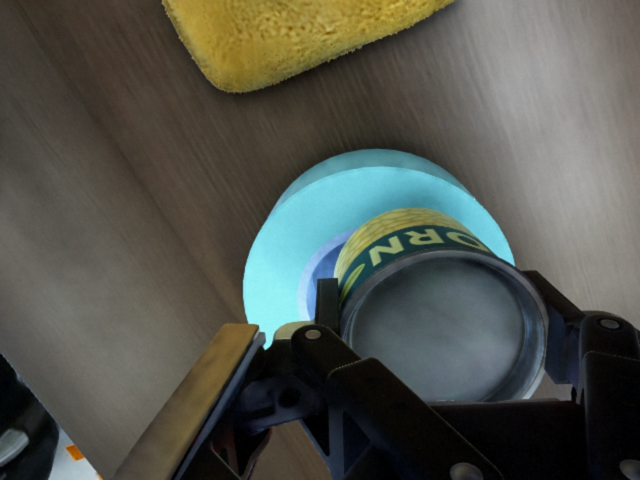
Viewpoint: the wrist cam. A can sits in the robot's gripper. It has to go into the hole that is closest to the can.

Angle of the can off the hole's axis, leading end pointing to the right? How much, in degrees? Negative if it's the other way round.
-4

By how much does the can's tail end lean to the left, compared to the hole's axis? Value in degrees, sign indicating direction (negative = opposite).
-4

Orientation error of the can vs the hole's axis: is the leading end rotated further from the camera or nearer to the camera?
Further

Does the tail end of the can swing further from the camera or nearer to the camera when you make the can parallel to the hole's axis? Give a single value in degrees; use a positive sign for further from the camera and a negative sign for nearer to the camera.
+2

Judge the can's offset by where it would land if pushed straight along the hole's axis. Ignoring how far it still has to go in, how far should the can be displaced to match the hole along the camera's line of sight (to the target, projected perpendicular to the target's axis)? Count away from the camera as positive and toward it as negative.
+18 mm
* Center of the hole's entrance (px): (376, 301)
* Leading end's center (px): (409, 280)
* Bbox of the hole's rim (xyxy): [306, 234, 448, 361]
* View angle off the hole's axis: 28°
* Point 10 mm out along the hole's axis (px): (377, 312)
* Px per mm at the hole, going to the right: 2.1
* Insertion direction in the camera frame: [0.07, -0.35, 0.94]
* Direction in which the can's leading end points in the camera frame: [0.01, -0.30, 0.95]
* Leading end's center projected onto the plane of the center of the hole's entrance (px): (404, 262)
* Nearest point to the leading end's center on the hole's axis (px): (378, 322)
